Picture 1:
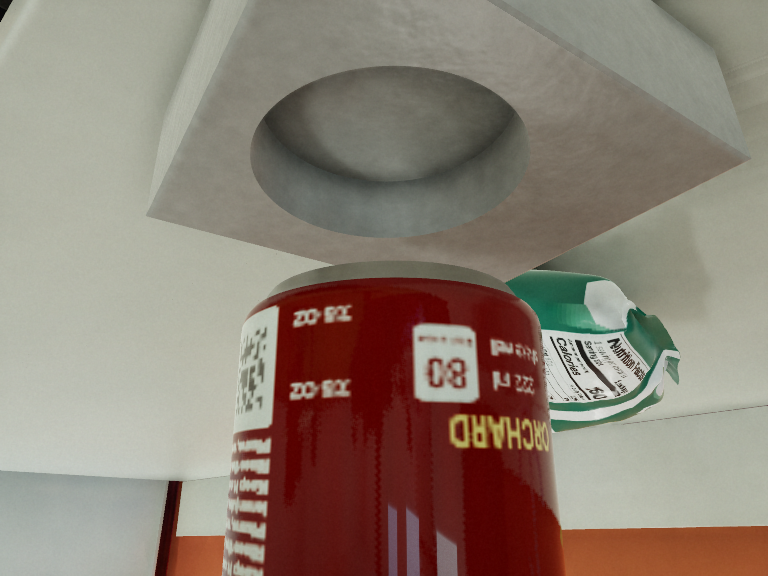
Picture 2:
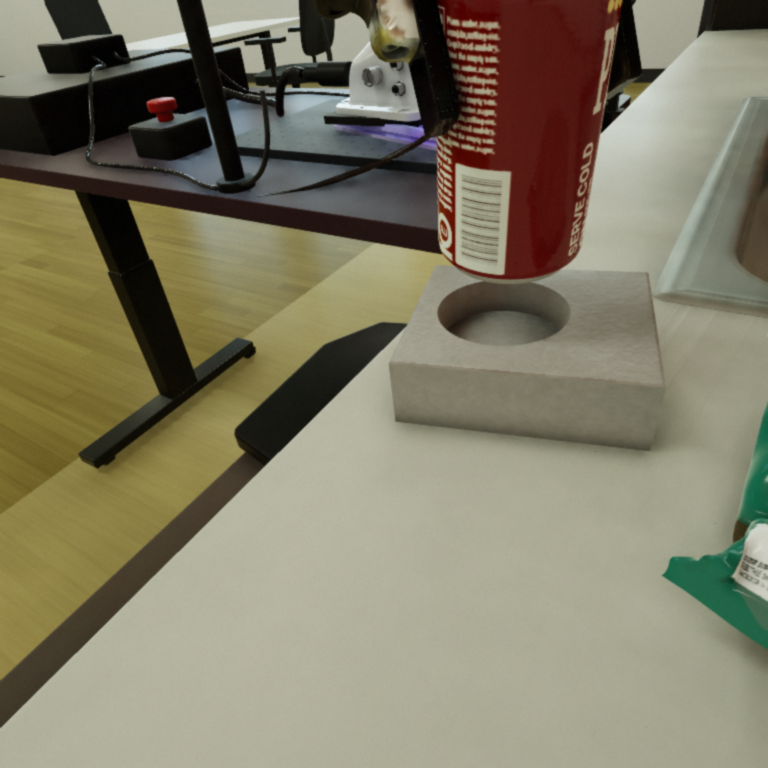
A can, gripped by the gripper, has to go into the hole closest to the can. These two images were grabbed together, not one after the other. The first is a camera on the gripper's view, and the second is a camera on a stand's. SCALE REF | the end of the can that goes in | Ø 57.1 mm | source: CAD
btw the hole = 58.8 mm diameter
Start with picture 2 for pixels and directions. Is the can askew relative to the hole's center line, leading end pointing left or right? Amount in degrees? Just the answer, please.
left, 2°
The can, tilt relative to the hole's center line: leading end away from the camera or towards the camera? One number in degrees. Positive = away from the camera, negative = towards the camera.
5
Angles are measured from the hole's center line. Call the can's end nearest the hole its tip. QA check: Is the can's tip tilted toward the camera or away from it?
The tip is tilted 5° away from the camera.
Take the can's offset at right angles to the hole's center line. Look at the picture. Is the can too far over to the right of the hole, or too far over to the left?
right
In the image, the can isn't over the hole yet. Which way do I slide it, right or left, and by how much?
Left, 1.5 mm
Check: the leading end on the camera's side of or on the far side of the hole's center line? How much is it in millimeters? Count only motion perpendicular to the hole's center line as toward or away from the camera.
camera's side, 3.8 mm
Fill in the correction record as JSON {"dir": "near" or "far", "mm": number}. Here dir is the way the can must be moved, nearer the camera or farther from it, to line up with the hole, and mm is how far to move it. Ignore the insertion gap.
{"dir": "far", "mm": 3.8}
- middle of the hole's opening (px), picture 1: [390, 171]
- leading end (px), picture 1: [390, 303]
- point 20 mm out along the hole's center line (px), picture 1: [391, 253]
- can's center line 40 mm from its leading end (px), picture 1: [393, 518]
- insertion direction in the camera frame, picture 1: [-0.01, -0.91, 0.40]
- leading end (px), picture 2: [507, 253]
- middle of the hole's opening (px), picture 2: [502, 309]
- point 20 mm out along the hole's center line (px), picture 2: [503, 269]
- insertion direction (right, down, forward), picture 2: [0.10, 0.79, 0.60]
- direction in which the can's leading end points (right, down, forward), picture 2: [0.08, 0.74, 0.67]
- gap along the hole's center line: 29.0 mm
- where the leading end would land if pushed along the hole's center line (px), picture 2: [505, 314]
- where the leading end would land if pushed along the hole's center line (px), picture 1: [388, 182]
